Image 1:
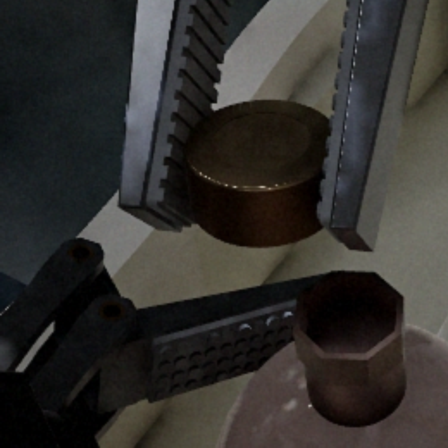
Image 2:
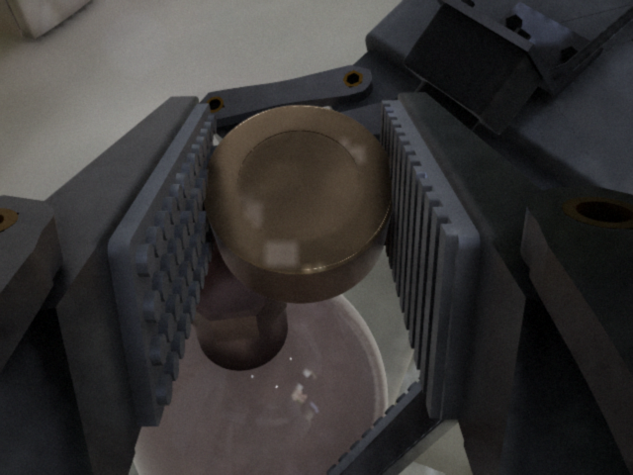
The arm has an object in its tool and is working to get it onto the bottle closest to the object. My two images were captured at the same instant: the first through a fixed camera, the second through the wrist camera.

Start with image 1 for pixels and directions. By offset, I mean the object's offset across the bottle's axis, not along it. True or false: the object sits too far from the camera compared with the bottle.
True
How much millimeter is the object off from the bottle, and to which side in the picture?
12.7 mm to the left
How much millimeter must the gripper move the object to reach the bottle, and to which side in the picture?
12.7 mm to the right
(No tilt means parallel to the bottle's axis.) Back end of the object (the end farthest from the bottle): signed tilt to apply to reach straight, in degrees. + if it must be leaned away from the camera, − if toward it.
-9.6°
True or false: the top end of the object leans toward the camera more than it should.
False
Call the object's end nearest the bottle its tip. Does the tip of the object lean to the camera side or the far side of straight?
It leans to the camera side, by 9.6°.
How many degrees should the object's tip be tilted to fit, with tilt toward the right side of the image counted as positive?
3.2°
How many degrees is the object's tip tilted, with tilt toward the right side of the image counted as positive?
-3.2°
